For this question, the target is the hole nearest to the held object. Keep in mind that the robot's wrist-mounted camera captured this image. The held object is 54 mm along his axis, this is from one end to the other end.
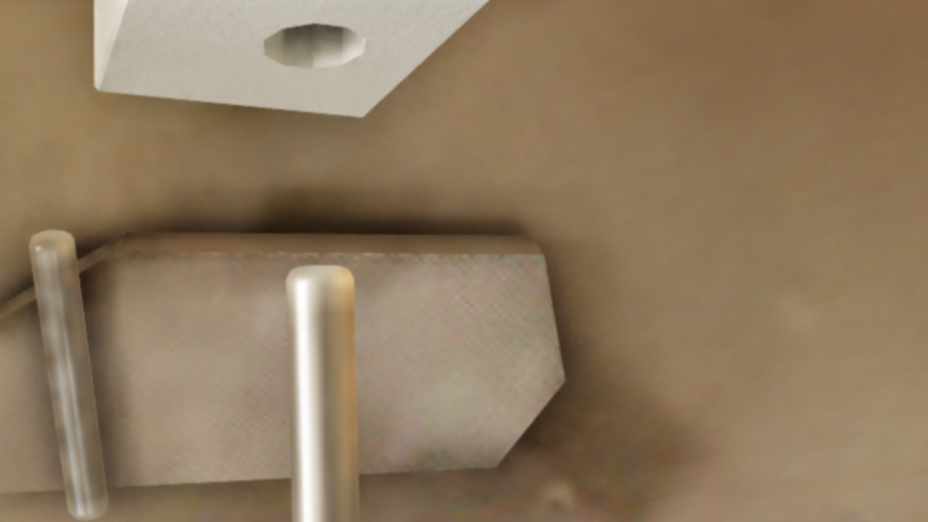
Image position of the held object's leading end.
(319, 266)
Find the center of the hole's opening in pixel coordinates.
(313, 47)
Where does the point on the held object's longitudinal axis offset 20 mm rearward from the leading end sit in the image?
(324, 457)
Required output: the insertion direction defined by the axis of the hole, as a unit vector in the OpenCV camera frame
[-0.02, -1.00, 0.07]
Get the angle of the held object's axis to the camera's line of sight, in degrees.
86°
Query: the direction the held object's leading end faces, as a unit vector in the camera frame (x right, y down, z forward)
[-0.02, -1.00, -0.06]
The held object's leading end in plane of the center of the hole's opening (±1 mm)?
No
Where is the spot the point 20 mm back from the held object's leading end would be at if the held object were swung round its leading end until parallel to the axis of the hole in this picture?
(324, 459)
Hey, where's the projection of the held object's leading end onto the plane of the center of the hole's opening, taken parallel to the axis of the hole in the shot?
(314, 54)
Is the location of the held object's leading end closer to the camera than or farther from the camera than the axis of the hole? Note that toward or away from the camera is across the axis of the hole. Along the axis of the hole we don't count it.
Farther
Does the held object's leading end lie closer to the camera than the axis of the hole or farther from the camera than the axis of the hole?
Farther
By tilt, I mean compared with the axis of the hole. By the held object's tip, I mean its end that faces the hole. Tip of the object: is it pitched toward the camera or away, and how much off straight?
Toward, 8°
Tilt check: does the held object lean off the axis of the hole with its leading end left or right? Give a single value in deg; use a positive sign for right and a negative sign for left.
0
